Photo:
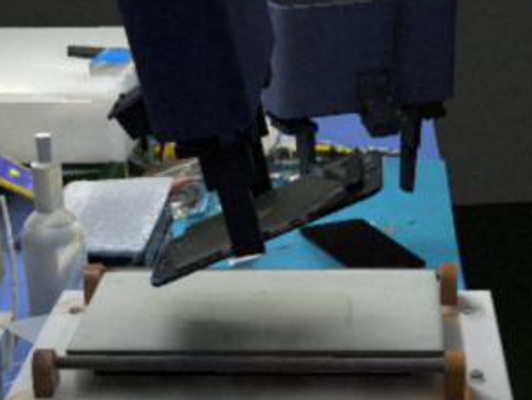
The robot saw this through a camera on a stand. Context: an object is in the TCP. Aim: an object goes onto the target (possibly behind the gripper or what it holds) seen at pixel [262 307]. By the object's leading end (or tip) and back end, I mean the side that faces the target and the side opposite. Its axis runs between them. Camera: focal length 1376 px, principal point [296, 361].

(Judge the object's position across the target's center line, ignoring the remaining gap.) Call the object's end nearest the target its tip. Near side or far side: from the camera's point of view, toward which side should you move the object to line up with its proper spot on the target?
Far side
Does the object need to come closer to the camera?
No.
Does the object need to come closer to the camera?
No.
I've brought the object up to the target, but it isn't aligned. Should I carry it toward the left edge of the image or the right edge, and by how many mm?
The left edge, 5 mm
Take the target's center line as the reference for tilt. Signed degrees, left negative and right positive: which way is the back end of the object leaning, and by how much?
-25°
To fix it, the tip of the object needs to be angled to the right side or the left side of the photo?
It needs to be angled to the left side.
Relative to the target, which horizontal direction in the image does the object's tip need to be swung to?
Left
